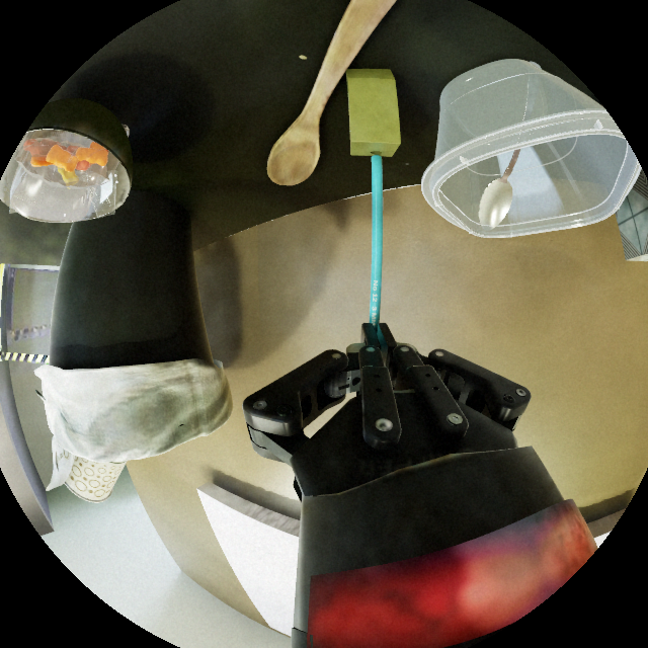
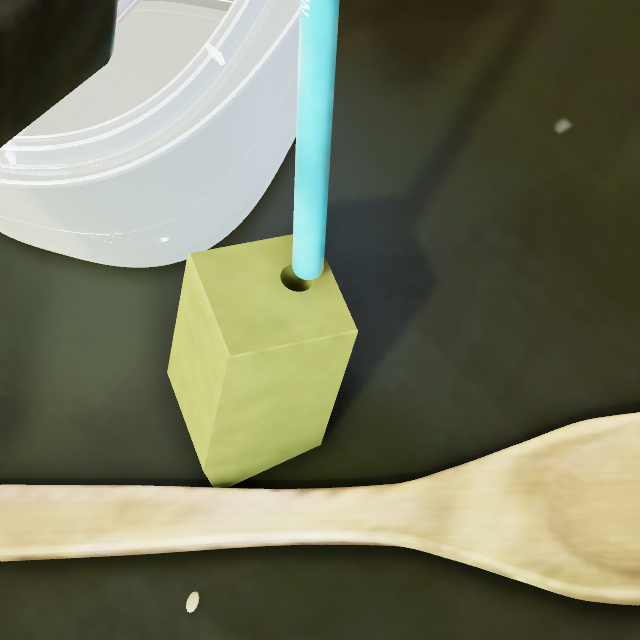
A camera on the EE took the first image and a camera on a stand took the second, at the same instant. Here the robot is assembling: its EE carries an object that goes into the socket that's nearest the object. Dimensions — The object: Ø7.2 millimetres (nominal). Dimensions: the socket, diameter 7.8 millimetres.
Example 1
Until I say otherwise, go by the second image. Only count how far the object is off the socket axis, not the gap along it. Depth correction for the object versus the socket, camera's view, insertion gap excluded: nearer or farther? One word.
nearer

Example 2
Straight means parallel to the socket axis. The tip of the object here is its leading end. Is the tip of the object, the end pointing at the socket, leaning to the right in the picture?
Yes

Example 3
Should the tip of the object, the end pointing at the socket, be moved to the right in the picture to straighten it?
No

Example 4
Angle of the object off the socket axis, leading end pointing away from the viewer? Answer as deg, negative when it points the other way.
6

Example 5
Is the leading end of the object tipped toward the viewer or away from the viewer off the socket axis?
Away
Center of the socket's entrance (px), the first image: (376, 152)
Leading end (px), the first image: (376, 156)
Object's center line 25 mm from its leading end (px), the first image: (377, 188)
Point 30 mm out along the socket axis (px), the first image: (377, 193)
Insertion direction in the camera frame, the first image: [-0.02, -0.92, -0.39]
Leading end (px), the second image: (307, 268)
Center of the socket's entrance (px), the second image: (297, 277)
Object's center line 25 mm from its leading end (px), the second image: (310, 205)
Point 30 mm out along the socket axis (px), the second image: (319, 194)
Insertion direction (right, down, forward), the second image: [-0.17, 0.58, 0.80]
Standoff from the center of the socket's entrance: 2.2 mm
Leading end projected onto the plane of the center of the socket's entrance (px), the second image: (306, 274)
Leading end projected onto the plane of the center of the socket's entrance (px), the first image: (376, 153)

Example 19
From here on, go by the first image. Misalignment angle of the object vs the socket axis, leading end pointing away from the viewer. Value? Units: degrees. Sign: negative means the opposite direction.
9

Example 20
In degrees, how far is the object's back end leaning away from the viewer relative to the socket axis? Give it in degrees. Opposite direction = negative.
-9
